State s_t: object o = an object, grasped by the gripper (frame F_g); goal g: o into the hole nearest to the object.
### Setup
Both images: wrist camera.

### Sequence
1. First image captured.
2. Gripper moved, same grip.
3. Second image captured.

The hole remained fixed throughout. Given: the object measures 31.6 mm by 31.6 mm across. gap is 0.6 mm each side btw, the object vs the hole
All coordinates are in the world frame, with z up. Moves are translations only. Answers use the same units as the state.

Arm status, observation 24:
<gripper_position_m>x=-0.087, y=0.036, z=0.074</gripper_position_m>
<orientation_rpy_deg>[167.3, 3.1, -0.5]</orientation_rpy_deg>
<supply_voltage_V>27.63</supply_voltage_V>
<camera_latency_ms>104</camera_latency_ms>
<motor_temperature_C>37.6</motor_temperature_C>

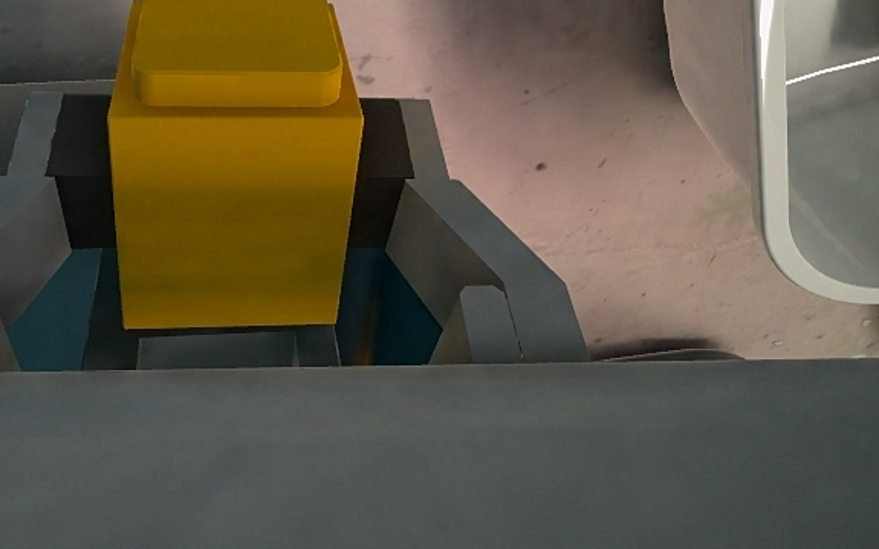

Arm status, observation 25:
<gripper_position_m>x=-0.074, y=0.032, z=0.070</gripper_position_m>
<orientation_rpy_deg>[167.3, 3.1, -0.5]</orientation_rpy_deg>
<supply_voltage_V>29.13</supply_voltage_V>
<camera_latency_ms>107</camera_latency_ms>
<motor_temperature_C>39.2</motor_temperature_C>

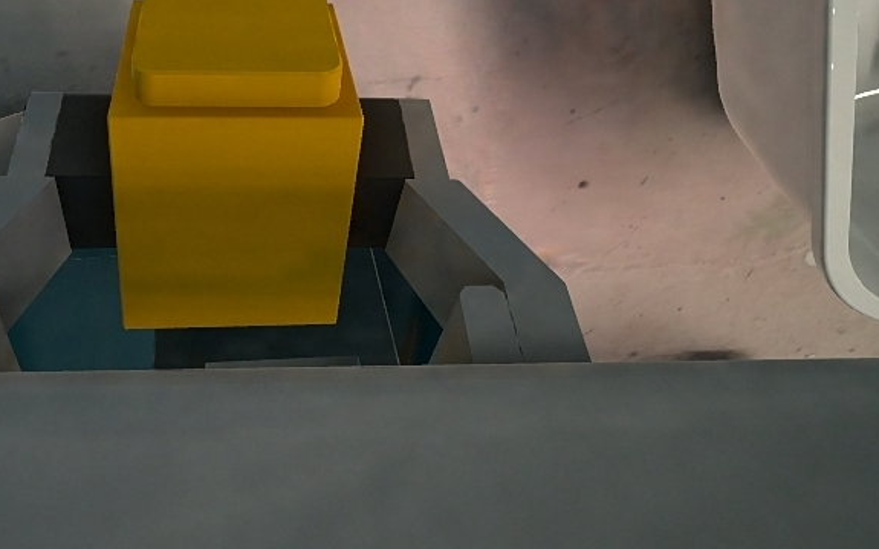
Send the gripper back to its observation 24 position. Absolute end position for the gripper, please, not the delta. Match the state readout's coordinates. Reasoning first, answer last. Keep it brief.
Now at x=-0.074, y=0.032, z=0.070
Move by x=-0.013, y=0.004, z=0.004
x: -0.074 - 0.013 = -0.087
y: 0.032 + 0.004 = 0.036
z: 0.070 + 0.004 = 0.074
=> x=-0.087, y=0.036, z=0.074
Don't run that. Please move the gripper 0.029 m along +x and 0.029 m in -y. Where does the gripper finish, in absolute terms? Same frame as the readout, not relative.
x=-0.045, y=0.003, z=0.070
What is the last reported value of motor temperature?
39.2 C
